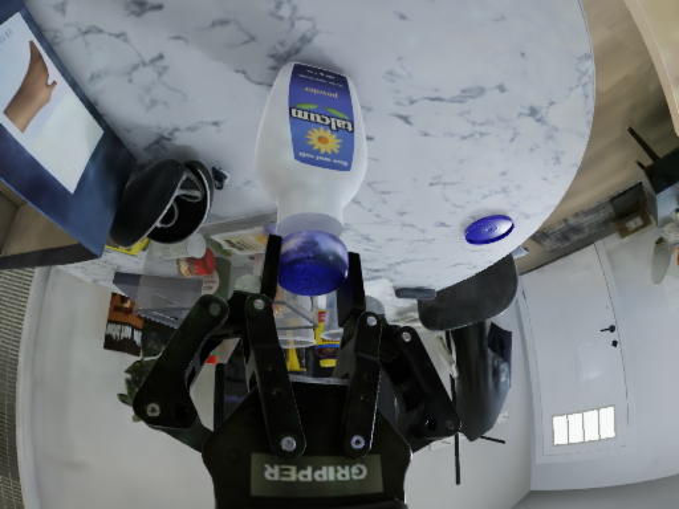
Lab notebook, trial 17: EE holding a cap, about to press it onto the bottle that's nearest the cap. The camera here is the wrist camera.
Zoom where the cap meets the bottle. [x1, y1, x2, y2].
[260, 170, 400, 310]
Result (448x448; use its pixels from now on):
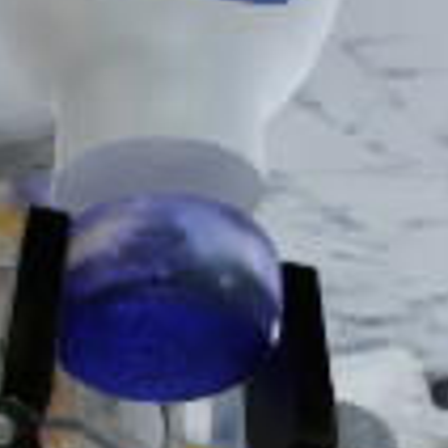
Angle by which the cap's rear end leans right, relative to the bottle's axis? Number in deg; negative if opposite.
-1
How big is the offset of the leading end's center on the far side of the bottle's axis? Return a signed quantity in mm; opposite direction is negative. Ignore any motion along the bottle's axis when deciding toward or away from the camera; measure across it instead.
7.3
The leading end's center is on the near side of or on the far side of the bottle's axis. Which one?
Far side
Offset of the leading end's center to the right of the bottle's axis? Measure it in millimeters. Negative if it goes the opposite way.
0.7
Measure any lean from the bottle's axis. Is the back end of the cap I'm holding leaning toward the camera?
Yes.
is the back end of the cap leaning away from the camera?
no
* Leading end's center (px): (163, 270)
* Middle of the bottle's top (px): (158, 195)
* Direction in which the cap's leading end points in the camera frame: [-0.04, -0.78, 0.62]
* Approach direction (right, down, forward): [-0.04, -0.91, 0.42]
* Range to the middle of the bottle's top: 16.6 cm
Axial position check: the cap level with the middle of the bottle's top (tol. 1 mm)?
No
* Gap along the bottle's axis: 10.6 mm
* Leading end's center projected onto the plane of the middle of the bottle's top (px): (163, 216)
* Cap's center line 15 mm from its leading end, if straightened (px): (163, 351)
